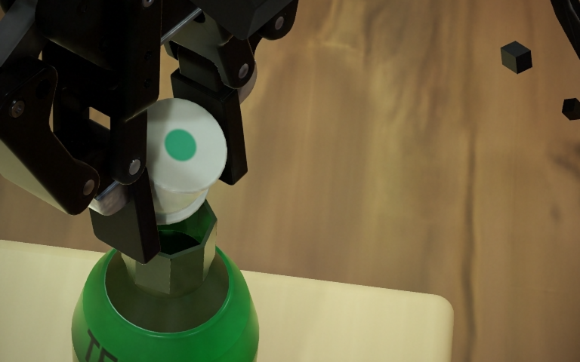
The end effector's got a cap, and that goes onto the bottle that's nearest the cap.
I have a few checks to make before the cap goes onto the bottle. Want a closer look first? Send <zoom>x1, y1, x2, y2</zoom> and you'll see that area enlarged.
<zoom>50, 60, 280, 290</zoom>
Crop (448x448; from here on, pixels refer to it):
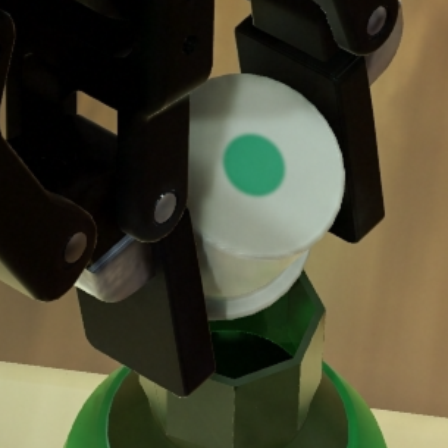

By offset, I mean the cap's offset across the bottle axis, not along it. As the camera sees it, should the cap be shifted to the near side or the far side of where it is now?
the near side

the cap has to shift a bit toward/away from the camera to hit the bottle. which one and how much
toward, 10.1 mm

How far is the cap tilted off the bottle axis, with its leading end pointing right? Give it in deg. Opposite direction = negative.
-19

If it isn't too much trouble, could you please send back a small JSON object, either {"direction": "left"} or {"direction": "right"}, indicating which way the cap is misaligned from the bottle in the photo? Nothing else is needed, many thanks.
{"direction": "left"}

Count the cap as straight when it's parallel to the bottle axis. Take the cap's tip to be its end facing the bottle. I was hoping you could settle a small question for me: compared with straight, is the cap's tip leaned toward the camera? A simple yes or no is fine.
No

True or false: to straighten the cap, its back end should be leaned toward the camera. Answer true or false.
false

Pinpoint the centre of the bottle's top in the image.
(232, 309)

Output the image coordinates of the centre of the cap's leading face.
(202, 211)

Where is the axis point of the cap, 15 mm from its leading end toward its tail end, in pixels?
(234, 182)

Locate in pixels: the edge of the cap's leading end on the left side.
(91, 196)

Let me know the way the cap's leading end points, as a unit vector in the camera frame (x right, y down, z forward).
[-0.39, 0.29, 0.87]

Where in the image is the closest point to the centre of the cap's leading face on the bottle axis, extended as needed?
(233, 264)

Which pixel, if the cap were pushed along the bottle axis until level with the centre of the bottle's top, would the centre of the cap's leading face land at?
(202, 257)
